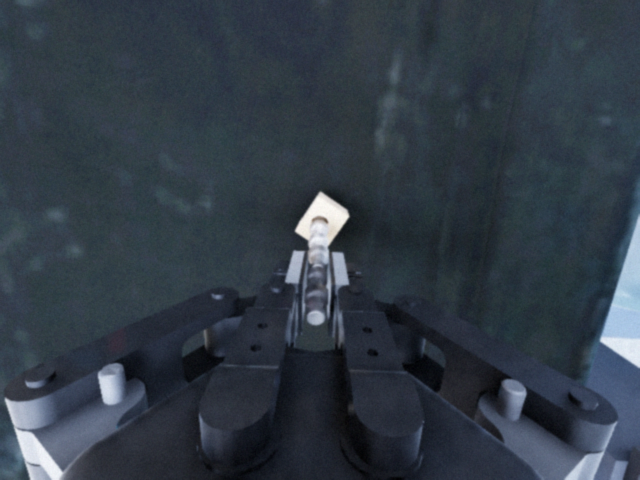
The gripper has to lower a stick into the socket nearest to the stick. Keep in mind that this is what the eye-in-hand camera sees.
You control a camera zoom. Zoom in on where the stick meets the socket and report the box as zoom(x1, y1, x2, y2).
zoom(280, 180, 380, 280)
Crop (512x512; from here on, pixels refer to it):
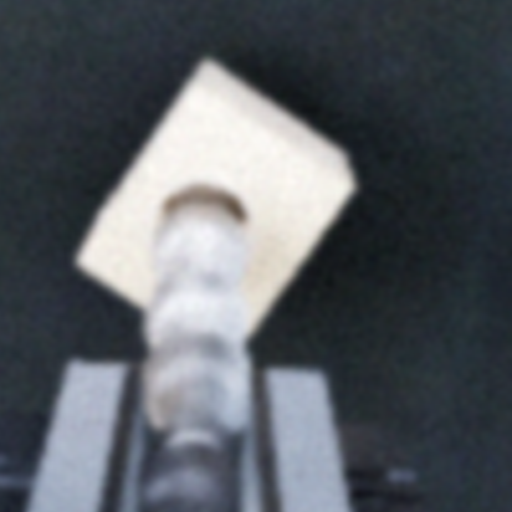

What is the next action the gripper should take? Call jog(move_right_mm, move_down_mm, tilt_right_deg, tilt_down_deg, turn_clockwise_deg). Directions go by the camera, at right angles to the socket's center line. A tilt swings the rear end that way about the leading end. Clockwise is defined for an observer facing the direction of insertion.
jog(0.0, -0.5, -1, -15, 0)
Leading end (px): [200, 245]
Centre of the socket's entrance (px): [201, 233]
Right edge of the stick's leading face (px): [247, 245]
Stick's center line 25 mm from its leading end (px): [195, 353]
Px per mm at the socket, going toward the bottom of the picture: 8.3
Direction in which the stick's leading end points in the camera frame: [0.02, -0.48, 0.88]

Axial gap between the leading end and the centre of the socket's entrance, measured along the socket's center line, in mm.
Hard to tell when looking along the axis: probably 0 to 11 mm. A look from the side would help.
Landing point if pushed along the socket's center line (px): [201, 237]
